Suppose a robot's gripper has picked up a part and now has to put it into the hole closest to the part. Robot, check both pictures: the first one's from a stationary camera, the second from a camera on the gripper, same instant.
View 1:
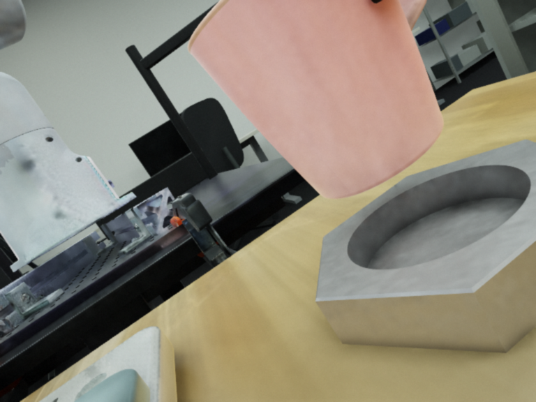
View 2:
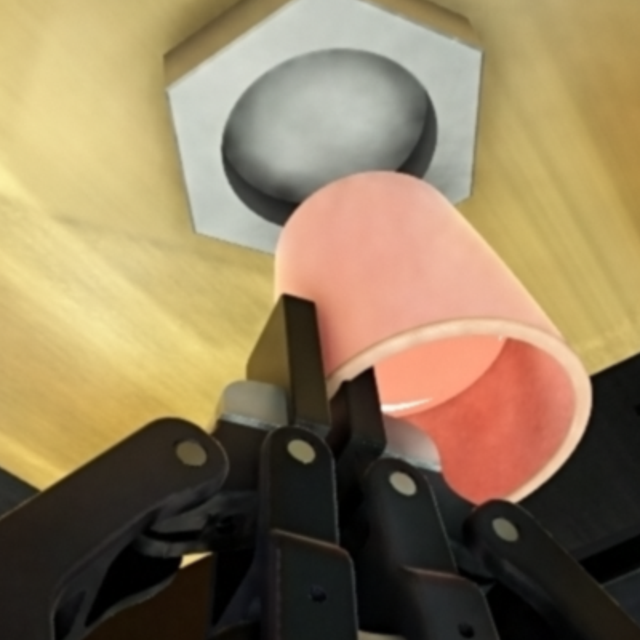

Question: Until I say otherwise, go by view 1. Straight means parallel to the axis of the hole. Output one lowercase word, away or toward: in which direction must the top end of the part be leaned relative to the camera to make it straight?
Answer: away
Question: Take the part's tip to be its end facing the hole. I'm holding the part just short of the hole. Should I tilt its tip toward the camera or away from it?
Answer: Toward the camera.
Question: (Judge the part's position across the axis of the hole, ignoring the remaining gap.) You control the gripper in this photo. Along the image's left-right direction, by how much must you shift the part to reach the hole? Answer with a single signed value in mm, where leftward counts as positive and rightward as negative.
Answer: -5.4 mm
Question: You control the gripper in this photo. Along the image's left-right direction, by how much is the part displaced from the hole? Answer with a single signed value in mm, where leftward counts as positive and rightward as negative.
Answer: +5.4 mm
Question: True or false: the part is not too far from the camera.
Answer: False
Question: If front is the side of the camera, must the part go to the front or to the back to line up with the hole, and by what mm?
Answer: To the front, 19.8 mm.
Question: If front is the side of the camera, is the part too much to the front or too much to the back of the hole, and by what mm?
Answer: Too much to the back, 19.8 mm.
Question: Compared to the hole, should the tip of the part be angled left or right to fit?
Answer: Left.
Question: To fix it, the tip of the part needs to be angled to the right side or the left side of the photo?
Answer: It needs to be angled to the left side.
